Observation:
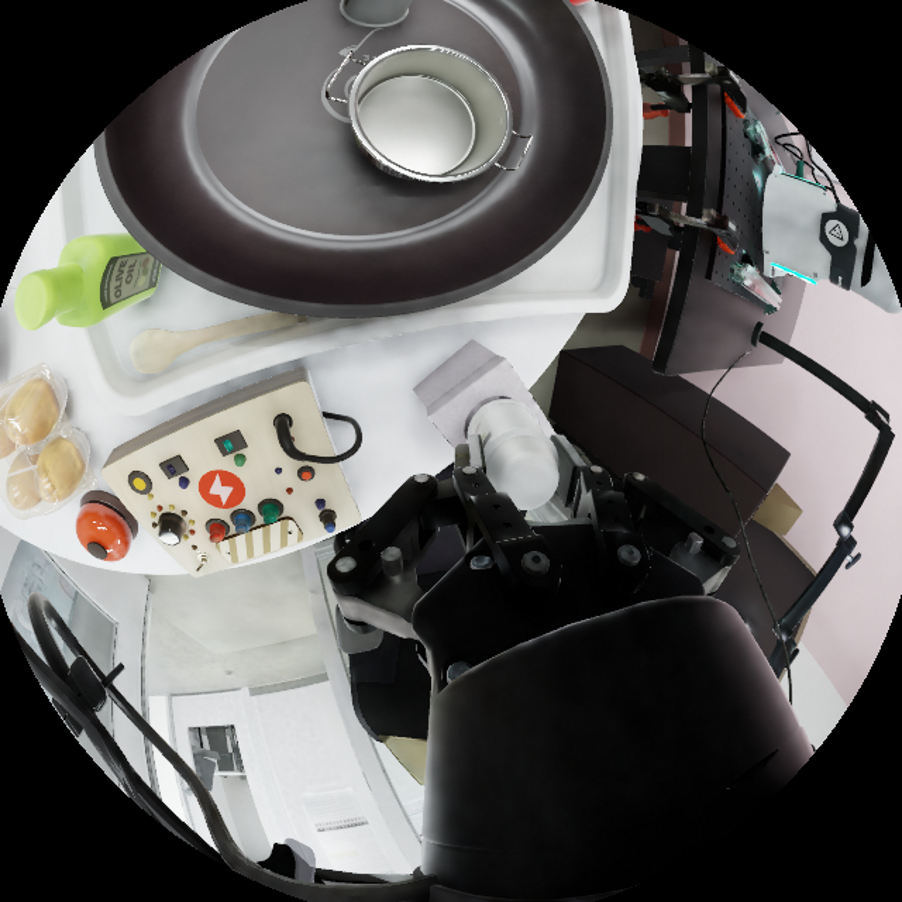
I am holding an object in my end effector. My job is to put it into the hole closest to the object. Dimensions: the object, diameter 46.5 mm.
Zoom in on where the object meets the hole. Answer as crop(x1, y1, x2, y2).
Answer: crop(410, 310, 610, 510)
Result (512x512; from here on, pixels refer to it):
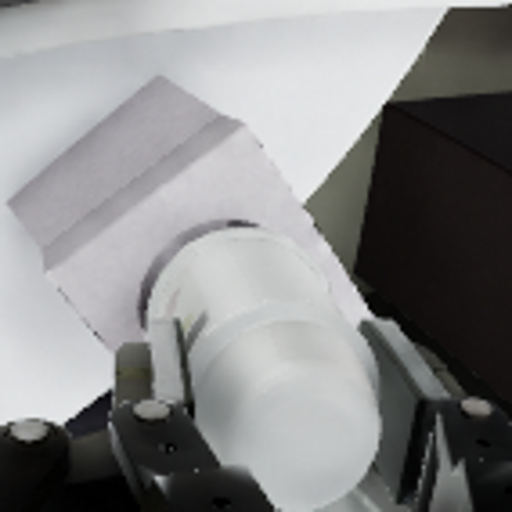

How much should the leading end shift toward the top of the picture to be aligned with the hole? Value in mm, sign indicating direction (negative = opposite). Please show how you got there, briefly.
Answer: Leading end at (241, 320), hole at (224, 304)
Gap along the axis ≈ 26.0 mm
Pushed straight in, it lands at (216, 289)
Its miss has a component of 14.8 px toward the top of the picture
Scale that way ≈ 3.49 px/mm
Offset = 14.8 / 3.49 = 4.2 mm
Answer: -4.2

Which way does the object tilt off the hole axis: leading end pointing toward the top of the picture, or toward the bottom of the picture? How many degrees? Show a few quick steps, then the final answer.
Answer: Leading end at (241, 320)
50 mm back along its center line: (281, 399)
If it were straight, that would be at (309, 405)
The difference has a component of 7.5 px toward the top of the picture
At about 4.84 px/mm, that's 7.5 / 4.84 = 1.5 mm
Its tail end leans asin(1.5 / 50) = 2° that way, so its leading end points toward the bottom of the picture
Answer: Down, 2°

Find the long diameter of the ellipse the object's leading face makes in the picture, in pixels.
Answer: 189 px

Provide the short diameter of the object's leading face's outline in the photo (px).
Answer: 178 px

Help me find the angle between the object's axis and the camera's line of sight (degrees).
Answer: 19°

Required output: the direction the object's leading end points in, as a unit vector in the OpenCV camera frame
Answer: [0.00, -0.34, 0.94]
